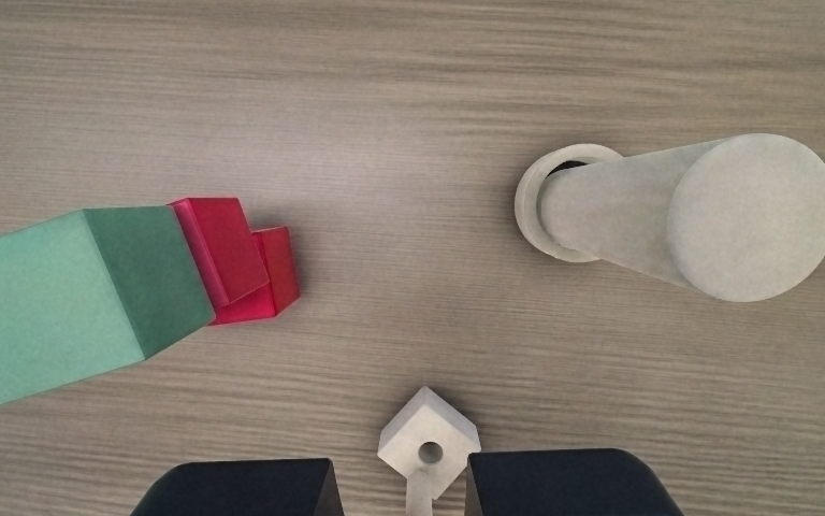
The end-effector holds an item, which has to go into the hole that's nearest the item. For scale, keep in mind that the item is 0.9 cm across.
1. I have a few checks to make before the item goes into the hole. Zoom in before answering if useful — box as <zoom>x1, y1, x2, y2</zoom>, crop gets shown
<zoom>350, 386, 480, 516</zoom>
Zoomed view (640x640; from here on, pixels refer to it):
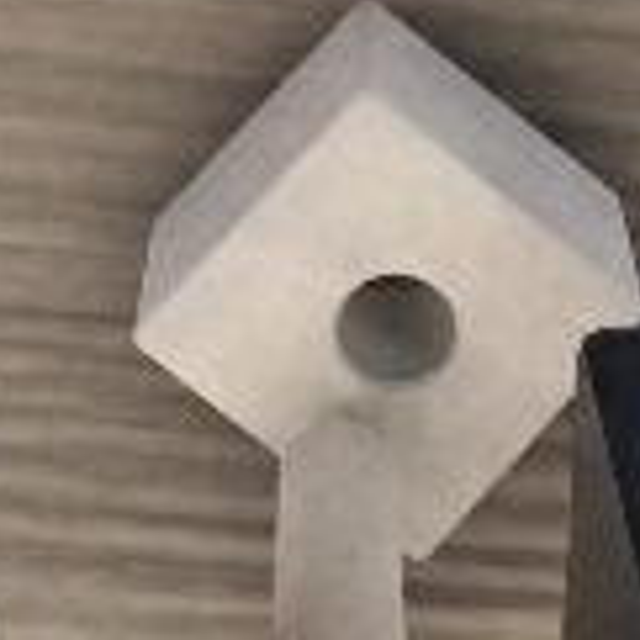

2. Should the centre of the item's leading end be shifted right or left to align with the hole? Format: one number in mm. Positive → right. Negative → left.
5

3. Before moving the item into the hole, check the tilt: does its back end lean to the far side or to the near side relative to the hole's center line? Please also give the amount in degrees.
Near side, 2.4°

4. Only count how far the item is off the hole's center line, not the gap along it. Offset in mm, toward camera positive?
-9 mm

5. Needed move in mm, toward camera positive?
9 mm
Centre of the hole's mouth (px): [396, 334]
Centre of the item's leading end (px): [337, 471]
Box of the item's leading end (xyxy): [280, 416, 395, 525]
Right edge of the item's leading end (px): [395, 470]
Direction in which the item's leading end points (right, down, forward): [0.01, -0.10, 0.99]
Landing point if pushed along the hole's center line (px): [338, 443]
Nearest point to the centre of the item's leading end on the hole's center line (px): [397, 360]
